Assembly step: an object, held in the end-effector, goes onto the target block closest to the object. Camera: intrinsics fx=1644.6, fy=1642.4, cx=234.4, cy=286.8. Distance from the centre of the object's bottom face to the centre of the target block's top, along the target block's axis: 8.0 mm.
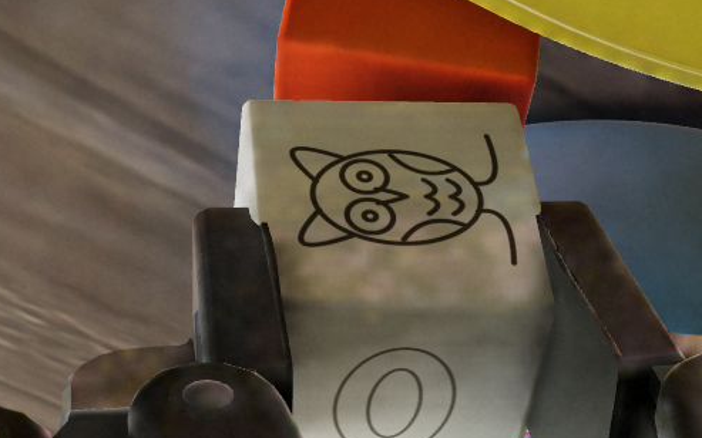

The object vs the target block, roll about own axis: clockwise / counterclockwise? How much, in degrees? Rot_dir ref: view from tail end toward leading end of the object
1 deg clockwise
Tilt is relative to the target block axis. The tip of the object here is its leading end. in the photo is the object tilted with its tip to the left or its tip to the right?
left
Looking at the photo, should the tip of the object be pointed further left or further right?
It should be pointed further right.
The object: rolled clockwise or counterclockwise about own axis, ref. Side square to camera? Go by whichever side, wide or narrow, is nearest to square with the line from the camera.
clockwise
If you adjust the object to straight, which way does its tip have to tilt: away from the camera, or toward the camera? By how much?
Toward the camera, 8 degrees
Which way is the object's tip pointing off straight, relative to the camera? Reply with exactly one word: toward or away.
away
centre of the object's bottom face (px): (364, 195)
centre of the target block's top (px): (392, 144)
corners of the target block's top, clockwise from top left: (275, 41), (538, 79), (497, 236), (264, 201)
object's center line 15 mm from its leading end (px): (378, 295)
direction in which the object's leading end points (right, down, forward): [-0.05, -0.75, 0.66]
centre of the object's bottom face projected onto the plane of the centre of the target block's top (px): (373, 141)
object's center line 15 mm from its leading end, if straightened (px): (347, 304)
